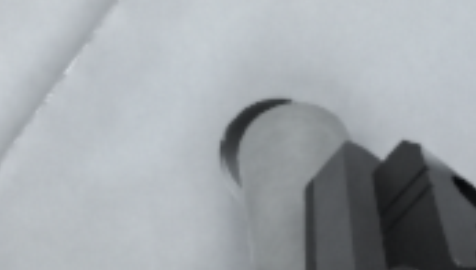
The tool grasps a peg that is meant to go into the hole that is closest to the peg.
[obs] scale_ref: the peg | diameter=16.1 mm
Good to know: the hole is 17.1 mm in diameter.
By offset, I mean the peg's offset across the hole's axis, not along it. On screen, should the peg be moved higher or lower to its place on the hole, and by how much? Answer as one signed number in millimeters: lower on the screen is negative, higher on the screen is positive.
-2.2 mm
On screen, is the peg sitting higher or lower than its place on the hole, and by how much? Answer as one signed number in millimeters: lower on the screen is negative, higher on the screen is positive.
+2.2 mm
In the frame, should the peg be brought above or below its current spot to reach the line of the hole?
Below
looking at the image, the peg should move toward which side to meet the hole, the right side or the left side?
the left side
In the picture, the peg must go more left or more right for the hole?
More left
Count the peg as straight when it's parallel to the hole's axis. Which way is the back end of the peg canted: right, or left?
It's canted right.
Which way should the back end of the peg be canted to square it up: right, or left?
It should be canted left.
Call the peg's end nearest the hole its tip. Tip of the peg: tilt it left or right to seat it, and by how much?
Right by 7°
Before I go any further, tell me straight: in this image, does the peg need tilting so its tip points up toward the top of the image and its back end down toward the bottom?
No
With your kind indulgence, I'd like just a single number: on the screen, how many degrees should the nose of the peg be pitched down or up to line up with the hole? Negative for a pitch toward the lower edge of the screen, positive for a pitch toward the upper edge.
-18°
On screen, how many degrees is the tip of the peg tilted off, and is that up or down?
18°, up
